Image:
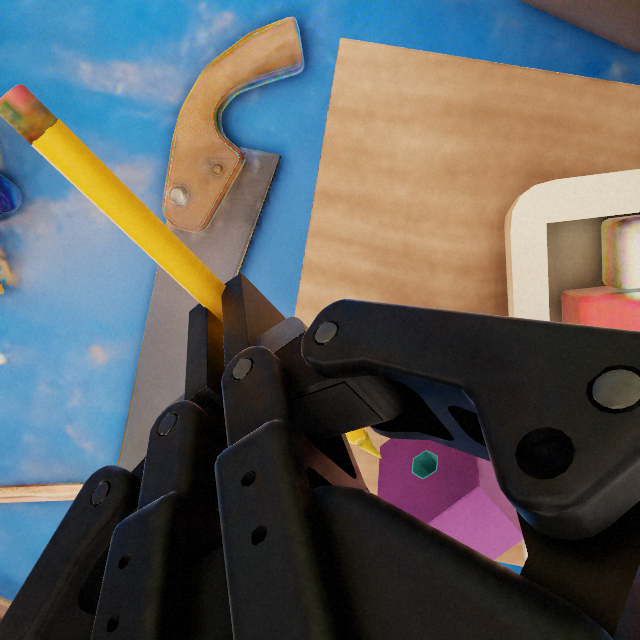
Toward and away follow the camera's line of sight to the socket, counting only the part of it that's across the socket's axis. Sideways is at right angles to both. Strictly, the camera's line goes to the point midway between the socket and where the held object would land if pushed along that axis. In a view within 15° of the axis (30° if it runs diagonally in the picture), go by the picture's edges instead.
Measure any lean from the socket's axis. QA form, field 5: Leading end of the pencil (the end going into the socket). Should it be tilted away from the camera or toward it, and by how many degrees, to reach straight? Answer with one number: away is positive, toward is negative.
2°
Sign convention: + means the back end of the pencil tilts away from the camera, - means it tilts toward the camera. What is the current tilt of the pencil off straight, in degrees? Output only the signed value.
+2
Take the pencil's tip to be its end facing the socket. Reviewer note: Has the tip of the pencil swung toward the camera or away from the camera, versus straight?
The tip has swung 2° toward the camera.
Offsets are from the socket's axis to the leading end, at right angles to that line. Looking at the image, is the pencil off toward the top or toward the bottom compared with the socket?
It's off toward the bottom of the image.
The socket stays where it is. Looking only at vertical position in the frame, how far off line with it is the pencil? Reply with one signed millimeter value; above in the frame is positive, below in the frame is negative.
-9.4 mm
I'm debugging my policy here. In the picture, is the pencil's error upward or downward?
Downward
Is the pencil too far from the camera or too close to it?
Too far from the camera, by 3.6 mm.
